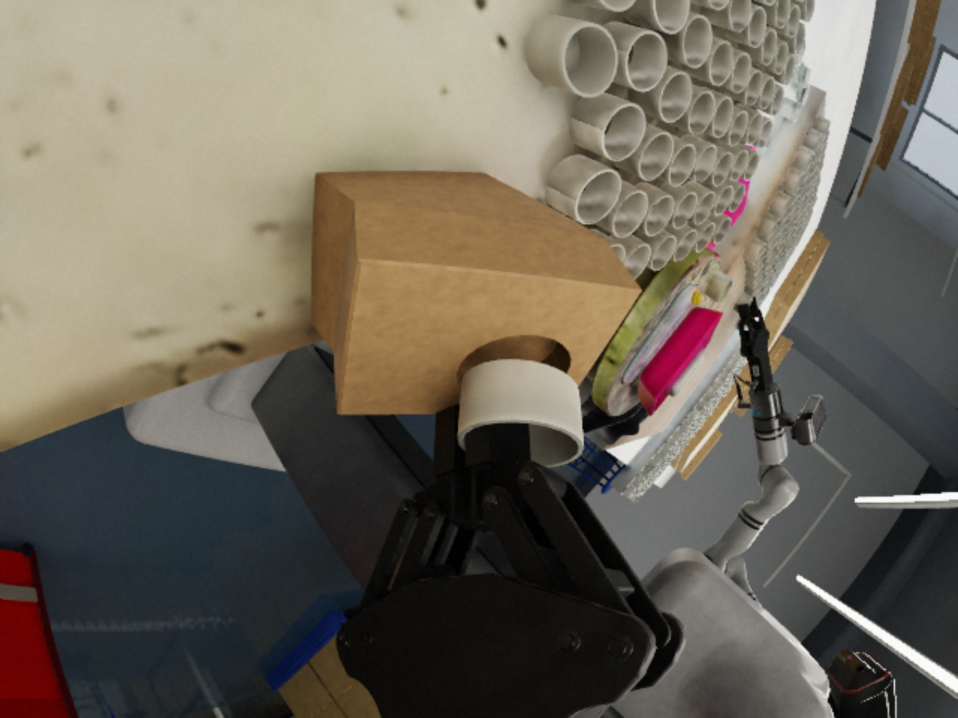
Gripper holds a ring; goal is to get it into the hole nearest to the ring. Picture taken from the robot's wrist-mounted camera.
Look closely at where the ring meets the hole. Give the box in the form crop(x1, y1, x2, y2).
crop(360, 260, 590, 490)
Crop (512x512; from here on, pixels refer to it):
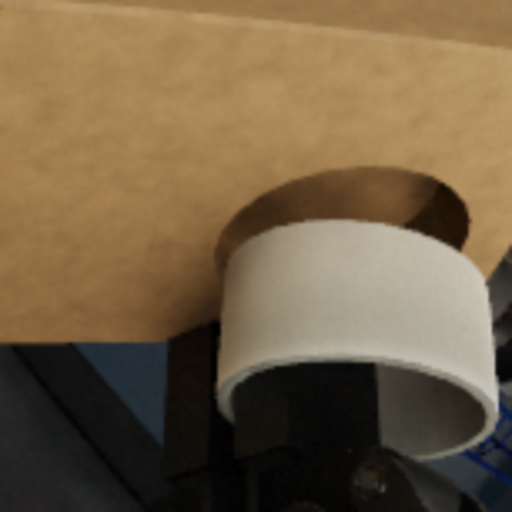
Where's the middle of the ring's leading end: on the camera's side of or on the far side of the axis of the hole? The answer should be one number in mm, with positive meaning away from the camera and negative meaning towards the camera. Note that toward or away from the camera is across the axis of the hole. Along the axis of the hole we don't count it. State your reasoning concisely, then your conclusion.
Leading end at (359, 287), hole at (347, 245)
Gap along the axis ≈ 5.5 mm
Pushed straight in, it lands at (346, 254)
Its miss has a component of 8.0 px away from the camera
Scale that way ≈ 4.55 px/mm
Offset = 8.0 / 4.55 = 1.8 mm
=> 1.8
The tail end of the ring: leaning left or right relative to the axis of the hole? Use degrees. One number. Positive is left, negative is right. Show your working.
Leading end at (359, 287)
10 mm back along its center line: (359, 357)
If it were straight, that would be at (383, 352)
The difference has a component of 23.5 px left
At about 8.3 px/mm, that's 23.5 / 8.3 = 2.8 mm
Its tail end leans asin(2.8 / 10) = 16° that way, so its leading end points right
=> 16
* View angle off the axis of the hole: 54°
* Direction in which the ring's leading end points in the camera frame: [0.04, -0.80, 0.60]
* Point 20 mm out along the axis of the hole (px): (395, 374)
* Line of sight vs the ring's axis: 57°
